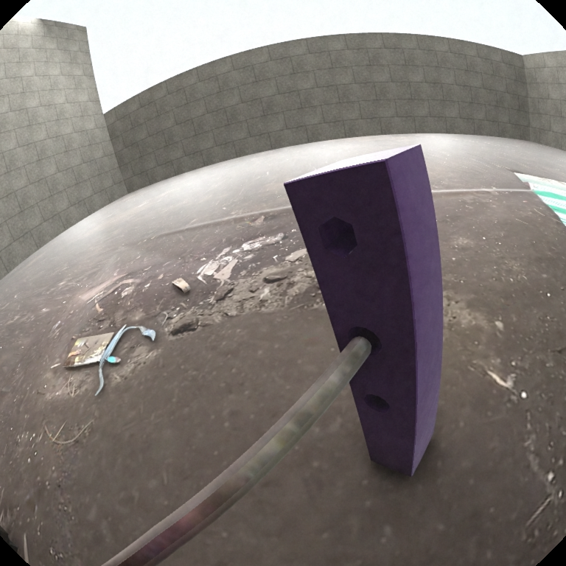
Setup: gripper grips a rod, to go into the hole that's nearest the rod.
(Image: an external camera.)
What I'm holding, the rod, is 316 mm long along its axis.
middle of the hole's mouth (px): [364, 341]
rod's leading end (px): [363, 342]
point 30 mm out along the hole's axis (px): [309, 413]
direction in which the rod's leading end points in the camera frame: [0.65, -0.48, 0.59]
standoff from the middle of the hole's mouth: 0.6 mm
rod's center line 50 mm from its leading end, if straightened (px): [257, 471]
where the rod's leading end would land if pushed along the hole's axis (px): [364, 341]
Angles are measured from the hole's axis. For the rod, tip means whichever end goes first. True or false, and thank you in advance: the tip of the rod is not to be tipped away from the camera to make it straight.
True
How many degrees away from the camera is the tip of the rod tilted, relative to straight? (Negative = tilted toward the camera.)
3°
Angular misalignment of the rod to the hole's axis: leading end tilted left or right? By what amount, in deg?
right, 1 degree
